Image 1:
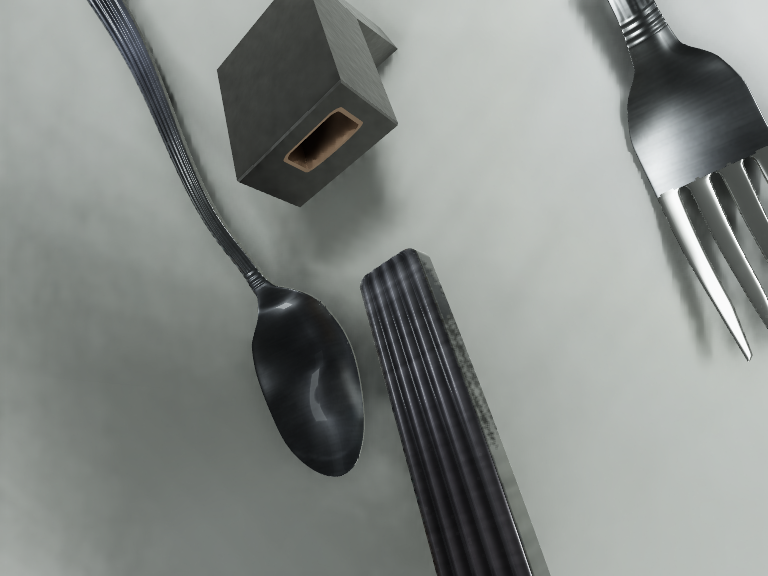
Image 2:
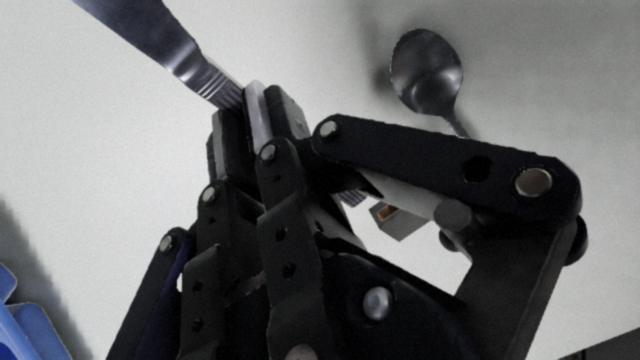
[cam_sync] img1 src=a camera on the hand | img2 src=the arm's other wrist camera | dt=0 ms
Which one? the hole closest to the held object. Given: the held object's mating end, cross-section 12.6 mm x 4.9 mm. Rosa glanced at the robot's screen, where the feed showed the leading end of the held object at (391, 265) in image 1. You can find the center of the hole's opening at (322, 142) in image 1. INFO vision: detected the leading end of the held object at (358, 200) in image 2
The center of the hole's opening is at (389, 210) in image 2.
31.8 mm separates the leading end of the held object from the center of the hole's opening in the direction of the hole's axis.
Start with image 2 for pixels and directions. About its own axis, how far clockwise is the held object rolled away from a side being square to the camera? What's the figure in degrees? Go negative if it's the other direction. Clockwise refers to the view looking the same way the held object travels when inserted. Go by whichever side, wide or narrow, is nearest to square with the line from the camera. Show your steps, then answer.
Across its leading end, its midline runs from (350, 206) to (367, 194)
Square to the camera, that would run from (352, 208) to (365, 192)
So it's rolled about 17° clockwise
Answer: 17

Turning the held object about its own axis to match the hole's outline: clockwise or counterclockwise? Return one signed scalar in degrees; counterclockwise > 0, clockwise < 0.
-1

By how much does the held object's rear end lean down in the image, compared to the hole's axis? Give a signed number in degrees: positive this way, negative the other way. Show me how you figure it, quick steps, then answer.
Leading end at (358, 200)
50 mm back along its center line: (311, 162)
If it were straight, that would be at (310, 164)
The difference has a component of 1.8 px up in the image
At about 1.86 px/mm, that's 1.8 / 1.86 = 1.0 mm
Its rear end leans asin(1.0 / 50) = 1° that way, so its leading end points down in the image
Answer: -1

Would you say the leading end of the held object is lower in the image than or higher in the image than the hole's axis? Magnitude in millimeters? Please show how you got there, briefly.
Leading end at (358, 200), hole at (389, 210)
Gap along the axis ≈ 31.8 mm
Pushed straight in, it lands at (381, 216)
Its miss has a component of 5.1 px down in the image
Scale that way ≈ 1.47 px/mm
Offset = 5.1 / 1.47 = 3.5 mm
Answer: lower, 3.5 mm

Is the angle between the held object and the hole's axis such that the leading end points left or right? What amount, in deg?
left, 1°
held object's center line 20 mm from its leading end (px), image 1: (431, 390)
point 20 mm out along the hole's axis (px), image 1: (347, 227)
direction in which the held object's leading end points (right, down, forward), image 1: [-0.26, -0.88, 0.40]
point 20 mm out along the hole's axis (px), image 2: (375, 199)
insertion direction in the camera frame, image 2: [0.54, 0.38, 0.75]
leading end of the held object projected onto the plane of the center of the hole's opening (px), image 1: (343, 118)

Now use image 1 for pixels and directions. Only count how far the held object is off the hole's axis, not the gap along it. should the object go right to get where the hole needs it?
no

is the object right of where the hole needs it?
yes
